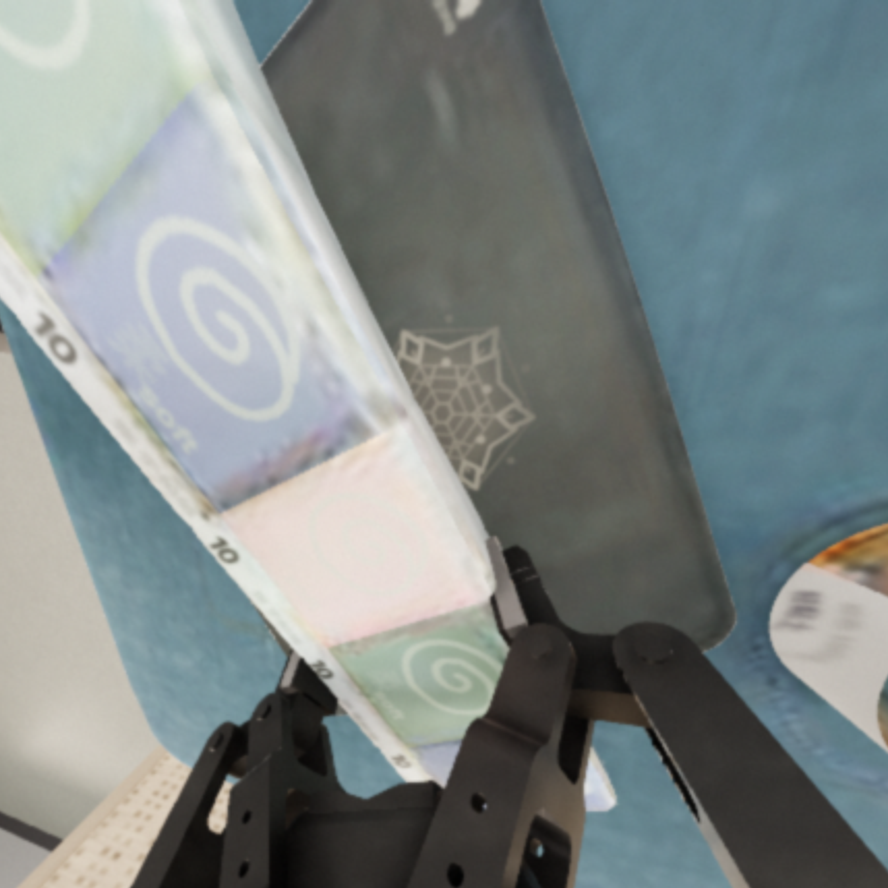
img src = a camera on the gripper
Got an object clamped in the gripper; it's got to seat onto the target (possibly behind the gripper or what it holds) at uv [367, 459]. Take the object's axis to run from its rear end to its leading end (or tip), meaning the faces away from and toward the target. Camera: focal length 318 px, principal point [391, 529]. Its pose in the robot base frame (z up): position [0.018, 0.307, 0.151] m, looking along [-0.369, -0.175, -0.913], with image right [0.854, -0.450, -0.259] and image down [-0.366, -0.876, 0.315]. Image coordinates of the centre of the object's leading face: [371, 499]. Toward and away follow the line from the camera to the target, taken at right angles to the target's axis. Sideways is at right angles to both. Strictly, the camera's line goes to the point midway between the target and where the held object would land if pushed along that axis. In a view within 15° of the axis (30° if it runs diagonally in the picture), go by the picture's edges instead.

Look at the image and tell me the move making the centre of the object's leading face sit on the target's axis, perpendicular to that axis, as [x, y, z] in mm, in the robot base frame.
[-4.4, 15.8, 0.0]
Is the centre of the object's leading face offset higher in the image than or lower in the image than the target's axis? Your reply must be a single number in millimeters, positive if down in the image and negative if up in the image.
+16
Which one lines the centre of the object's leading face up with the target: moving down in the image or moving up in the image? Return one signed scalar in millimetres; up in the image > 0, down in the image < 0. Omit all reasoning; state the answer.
+16
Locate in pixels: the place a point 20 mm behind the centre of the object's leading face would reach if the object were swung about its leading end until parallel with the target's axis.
[353, 512]
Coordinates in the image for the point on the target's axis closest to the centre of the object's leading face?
[344, 468]
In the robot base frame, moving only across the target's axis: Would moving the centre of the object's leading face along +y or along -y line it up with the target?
+y
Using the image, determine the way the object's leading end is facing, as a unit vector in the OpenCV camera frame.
[0.18, -0.45, 0.87]
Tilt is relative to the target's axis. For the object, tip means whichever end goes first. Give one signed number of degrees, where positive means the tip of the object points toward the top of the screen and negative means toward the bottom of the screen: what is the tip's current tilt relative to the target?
10
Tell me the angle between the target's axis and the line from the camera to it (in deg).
20
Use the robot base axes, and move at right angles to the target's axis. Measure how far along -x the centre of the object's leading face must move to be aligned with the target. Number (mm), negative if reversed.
+4
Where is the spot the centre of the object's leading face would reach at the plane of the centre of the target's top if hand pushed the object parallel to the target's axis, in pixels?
[390, 485]
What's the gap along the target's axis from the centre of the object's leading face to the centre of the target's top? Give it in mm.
Can't tell exactly from this far: about 20 to 37 mm. A closer look would help.
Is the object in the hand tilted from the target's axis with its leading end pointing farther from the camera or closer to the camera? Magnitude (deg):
0°
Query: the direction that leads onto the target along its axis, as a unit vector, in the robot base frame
[0.00, 0.00, -1.00]
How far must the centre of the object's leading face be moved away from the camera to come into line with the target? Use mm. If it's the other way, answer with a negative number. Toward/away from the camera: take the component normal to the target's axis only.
+4
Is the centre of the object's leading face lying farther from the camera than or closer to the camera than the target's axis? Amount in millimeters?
4 mm closer
